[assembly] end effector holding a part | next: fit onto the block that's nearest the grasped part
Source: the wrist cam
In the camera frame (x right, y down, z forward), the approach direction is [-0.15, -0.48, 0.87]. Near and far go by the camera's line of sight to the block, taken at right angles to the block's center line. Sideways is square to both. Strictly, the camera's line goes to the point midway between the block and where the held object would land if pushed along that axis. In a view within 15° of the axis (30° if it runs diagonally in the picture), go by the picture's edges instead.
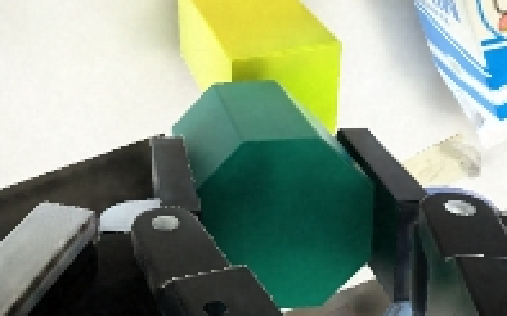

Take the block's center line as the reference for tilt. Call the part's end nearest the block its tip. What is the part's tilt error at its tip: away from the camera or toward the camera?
The tip is off by 15° away from the camera.
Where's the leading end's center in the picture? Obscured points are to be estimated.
(245, 151)
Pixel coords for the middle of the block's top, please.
(286, 99)
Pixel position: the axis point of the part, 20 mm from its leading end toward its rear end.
(262, 185)
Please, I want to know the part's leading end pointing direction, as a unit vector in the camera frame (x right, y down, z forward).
[-0.01, -0.27, 0.96]
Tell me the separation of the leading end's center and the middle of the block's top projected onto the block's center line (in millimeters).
10.9
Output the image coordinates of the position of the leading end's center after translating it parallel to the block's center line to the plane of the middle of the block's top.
(232, 128)
